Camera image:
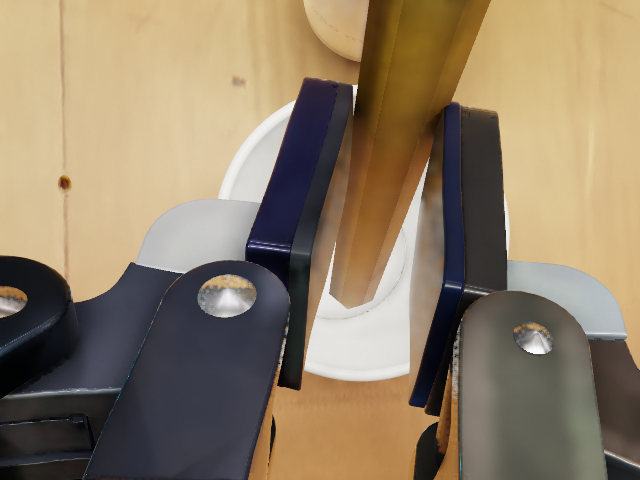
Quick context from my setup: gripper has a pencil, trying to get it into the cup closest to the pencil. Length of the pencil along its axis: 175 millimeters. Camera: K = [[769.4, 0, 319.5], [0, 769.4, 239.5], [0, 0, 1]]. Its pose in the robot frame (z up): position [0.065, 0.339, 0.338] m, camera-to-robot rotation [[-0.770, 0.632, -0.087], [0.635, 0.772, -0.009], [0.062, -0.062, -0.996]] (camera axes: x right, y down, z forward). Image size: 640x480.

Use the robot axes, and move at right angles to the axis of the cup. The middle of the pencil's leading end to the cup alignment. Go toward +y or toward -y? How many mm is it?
-y, 14 mm
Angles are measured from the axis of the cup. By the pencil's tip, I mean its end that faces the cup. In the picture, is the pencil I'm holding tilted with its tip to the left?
No
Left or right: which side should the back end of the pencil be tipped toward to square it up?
Right
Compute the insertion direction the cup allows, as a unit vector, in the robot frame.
[0.00, 0.00, -1.00]
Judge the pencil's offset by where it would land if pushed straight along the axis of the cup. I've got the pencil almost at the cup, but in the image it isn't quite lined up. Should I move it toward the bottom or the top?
top
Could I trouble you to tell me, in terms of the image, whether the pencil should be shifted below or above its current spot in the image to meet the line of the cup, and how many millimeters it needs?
Above, 23 mm
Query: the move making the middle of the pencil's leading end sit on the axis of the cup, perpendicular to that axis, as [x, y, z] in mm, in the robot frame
[-18.3, -14.4, 0.0]
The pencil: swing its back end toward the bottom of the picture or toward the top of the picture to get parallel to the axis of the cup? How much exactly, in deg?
Down, 14°
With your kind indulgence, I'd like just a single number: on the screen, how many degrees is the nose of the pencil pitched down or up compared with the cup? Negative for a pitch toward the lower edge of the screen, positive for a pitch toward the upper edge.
-14°
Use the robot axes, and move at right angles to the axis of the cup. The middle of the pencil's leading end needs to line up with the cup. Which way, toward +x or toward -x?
-x
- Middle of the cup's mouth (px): (363, 232)
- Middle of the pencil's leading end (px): (347, 308)
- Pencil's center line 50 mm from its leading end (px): (359, 263)
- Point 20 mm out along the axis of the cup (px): (372, 226)
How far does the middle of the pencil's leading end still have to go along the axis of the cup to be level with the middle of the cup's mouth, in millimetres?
Hard to tell when looking along the axis: probably 0 to 17 mm. A look from the side would settle it.
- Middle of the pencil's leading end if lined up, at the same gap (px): (364, 231)
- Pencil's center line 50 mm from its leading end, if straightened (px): (369, 314)
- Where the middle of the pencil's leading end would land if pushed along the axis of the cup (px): (347, 308)
